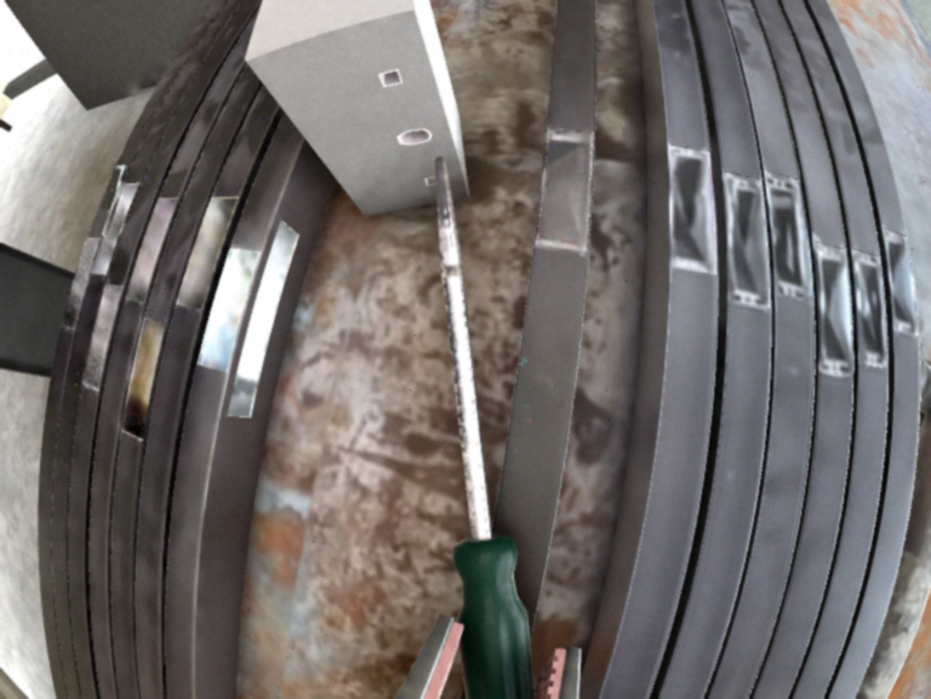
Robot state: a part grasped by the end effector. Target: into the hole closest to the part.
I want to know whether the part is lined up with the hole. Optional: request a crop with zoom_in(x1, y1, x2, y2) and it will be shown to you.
zoom_in(390, 90, 530, 230)
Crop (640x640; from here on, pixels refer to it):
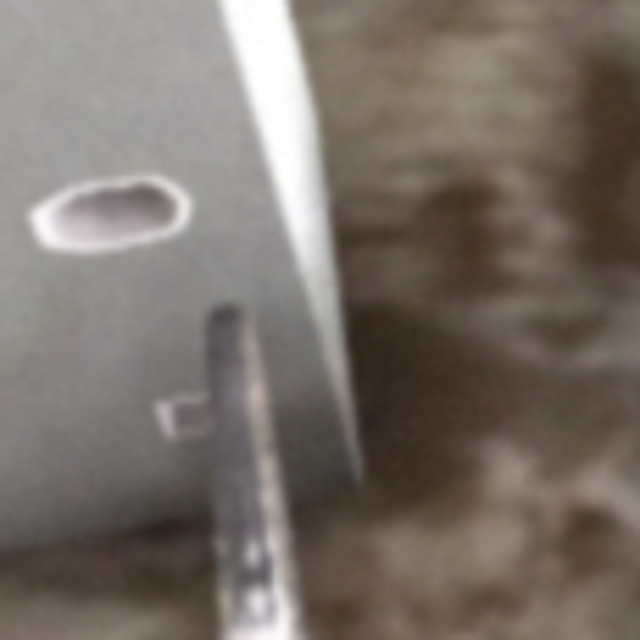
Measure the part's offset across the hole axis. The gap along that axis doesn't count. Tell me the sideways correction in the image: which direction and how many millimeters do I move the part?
Left, 8 mm
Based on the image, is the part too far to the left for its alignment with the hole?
No
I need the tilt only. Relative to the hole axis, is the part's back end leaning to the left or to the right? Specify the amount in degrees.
1 degree right
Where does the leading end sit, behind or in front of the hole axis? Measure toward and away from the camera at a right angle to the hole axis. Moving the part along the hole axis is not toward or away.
behind
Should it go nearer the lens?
Yes
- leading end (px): (228, 306)
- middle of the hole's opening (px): (112, 215)
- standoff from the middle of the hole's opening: 9 mm
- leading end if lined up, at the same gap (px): (117, 299)
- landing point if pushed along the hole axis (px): (220, 223)
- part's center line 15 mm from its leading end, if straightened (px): (243, 467)
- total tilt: 2 degrees
